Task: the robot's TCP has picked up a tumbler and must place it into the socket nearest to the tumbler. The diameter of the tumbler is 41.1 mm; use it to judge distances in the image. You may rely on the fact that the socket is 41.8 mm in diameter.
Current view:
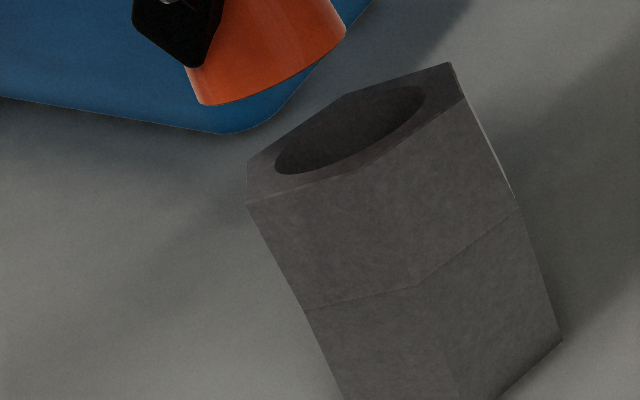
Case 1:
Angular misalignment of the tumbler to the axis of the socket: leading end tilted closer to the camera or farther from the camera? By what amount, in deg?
farther, 1 degree
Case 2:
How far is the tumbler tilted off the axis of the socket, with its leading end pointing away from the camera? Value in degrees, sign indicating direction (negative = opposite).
1
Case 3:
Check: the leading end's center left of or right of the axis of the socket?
left
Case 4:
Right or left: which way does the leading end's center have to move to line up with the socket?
right
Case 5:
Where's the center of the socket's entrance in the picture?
(349, 129)
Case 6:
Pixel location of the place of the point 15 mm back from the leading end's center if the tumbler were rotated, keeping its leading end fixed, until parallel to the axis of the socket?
(244, 11)
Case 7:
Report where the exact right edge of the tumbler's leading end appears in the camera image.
(345, 27)
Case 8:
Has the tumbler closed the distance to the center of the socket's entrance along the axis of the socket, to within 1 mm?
no
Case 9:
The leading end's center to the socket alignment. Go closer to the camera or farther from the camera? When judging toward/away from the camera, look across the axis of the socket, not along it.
closer
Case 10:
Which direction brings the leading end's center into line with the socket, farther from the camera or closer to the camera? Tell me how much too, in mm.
closer, 12 mm
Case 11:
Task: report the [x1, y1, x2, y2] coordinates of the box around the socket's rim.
[274, 86, 426, 174]
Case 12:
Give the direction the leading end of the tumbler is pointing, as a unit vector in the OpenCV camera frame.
[0.43, 0.84, 0.32]
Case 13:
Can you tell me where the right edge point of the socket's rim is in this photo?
(425, 89)
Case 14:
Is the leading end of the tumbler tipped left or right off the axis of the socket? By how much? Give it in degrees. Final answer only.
left, 1 degree
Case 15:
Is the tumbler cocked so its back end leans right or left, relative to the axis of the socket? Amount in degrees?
right, 1 degree
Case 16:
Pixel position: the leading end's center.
(272, 64)
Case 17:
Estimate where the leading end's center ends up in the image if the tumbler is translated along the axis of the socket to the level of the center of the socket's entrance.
(309, 135)
